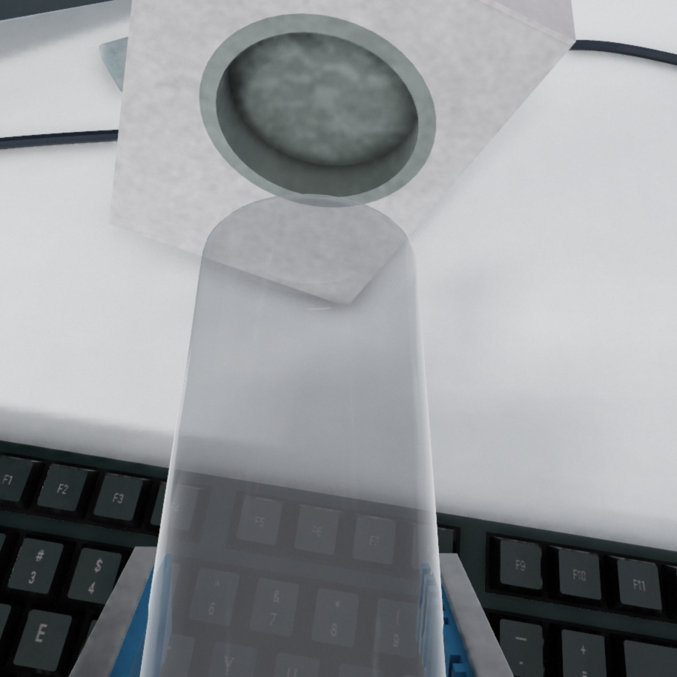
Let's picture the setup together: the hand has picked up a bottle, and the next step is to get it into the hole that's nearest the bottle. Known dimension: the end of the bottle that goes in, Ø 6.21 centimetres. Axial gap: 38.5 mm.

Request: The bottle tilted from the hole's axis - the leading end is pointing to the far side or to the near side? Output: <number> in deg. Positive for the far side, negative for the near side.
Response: -2
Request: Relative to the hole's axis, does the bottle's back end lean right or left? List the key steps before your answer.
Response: Leading end at [310, 252]
50 mm back along its center line: [303, 415]
If it were straight, that would be at [276, 408]
The difference has a component of 28.8 px right
At about 3.94 px/mm, that's 28.8 / 3.94 = 7.3 mm
Its back end leans asin(7.3 / 50) = 8° that way, so its leading end points left
=> Right
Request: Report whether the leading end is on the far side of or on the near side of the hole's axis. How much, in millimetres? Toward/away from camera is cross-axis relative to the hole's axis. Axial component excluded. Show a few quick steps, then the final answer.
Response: Leading end at [310, 252], hole at [315, 126]
Gap along the axis ≈ 38.5 mm
Pushed straight in, it lands at [330, 161]
Its miss has a component of 30.6 px to the far side
Scale that way ≈ 2.33 px/mm
Offset = 30.6 / 2.33 = 13.1 mm
=> 13.1 mm to the far side
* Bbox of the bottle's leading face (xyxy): [213, 189, 407, 299]
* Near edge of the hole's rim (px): [334, 36]
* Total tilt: 9°
